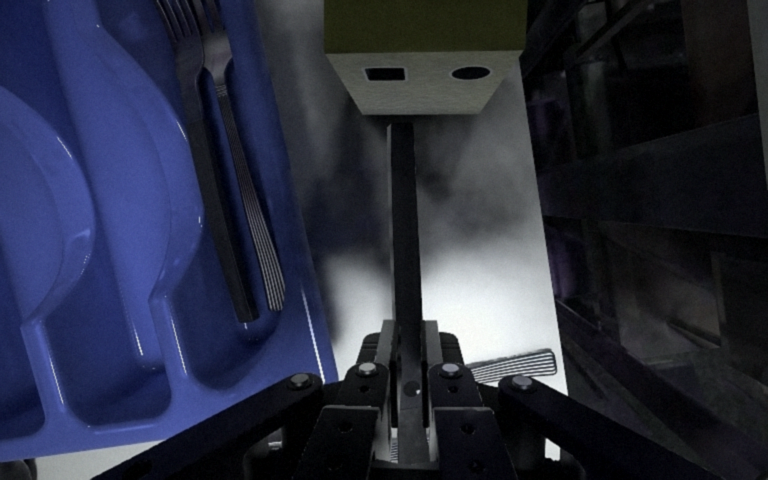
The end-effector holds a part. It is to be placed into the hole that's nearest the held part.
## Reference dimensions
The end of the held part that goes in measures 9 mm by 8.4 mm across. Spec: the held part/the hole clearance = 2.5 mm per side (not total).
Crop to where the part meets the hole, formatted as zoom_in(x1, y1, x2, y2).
zoom_in(330, 50, 490, 210)
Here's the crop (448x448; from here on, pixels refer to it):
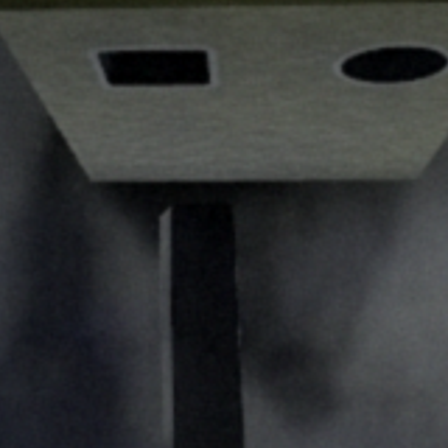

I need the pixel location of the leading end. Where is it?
[196, 208]

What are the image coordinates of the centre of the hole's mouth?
[155, 68]

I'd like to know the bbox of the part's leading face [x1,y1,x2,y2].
[158, 201, 235, 214]

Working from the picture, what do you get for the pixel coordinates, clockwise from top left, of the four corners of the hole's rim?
[95, 50], [207, 48], [210, 85], [109, 86]

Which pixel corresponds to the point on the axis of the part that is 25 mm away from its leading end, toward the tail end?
[203, 399]

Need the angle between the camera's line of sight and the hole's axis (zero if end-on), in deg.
71°

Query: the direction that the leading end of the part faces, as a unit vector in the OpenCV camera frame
[-0.05, -0.99, -0.14]

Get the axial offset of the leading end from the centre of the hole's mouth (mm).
17.7 mm

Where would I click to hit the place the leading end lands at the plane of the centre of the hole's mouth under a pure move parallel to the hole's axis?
[199, 68]

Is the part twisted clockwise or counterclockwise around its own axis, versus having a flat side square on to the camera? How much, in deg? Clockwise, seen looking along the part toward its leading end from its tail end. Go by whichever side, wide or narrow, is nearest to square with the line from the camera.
clockwise, 13°

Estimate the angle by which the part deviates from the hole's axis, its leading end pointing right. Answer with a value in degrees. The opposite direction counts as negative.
-4

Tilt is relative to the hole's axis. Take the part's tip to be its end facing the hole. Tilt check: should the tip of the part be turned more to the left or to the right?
right

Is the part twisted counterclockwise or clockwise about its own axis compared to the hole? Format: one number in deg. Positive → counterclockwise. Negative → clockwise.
-15

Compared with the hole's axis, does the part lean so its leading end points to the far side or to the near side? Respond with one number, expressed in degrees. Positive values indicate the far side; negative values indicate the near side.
-2

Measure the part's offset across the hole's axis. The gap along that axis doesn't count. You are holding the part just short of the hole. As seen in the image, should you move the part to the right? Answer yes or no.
No

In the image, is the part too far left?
No
